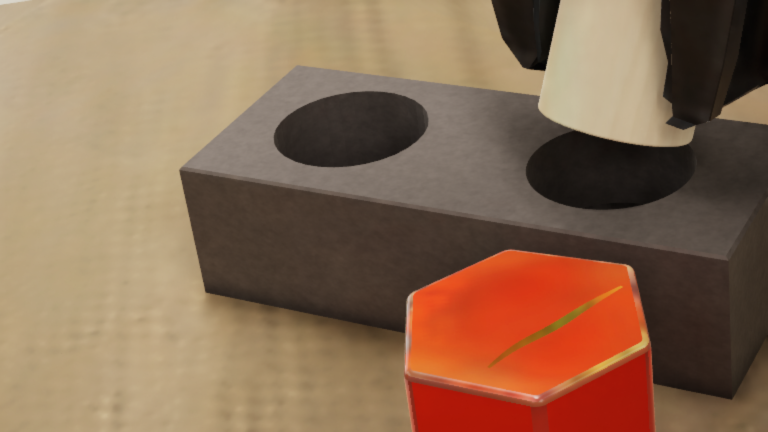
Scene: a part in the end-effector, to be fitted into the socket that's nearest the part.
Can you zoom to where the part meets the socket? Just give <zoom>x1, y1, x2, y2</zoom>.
<zoom>408, 0, 768, 360</zoom>
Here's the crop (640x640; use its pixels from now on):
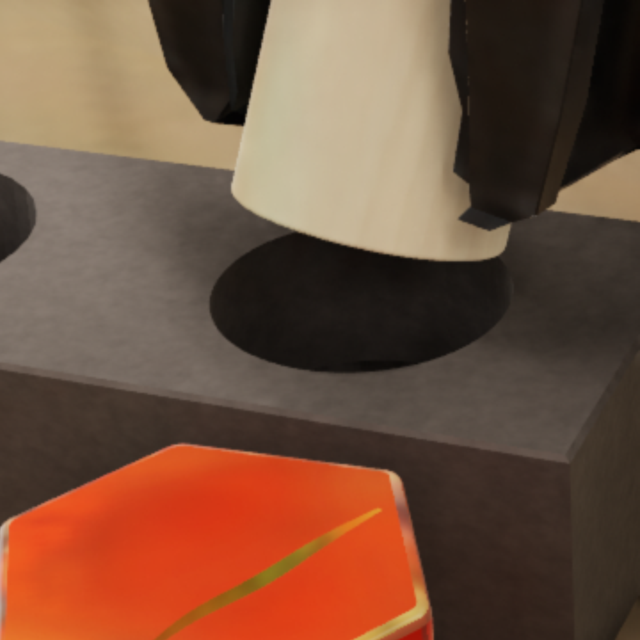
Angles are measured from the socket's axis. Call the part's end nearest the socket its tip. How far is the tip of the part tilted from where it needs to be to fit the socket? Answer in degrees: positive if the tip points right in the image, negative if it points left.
-16.1°
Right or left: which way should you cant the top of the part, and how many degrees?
Left, 16.1 degrees
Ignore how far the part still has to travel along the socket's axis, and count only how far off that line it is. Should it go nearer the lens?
Yes
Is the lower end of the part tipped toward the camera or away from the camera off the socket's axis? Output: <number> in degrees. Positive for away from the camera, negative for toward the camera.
-16.0
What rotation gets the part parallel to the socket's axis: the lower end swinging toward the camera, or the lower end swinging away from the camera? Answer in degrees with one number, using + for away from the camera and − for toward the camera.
+16.0
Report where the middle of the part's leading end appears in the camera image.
(366,220)
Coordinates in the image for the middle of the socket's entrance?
(359,293)
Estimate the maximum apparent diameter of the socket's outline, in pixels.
304
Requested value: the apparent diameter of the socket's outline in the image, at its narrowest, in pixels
150
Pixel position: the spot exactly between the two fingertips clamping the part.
(408,135)
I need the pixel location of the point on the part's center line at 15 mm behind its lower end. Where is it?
(398,82)
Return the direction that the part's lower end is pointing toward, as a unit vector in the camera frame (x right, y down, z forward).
[-0.18, 0.94, 0.29]
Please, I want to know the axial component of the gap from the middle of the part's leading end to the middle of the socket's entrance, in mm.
8.2
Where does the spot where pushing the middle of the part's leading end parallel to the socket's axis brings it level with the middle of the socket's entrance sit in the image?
(371,287)
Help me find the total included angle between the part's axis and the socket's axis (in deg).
22.5
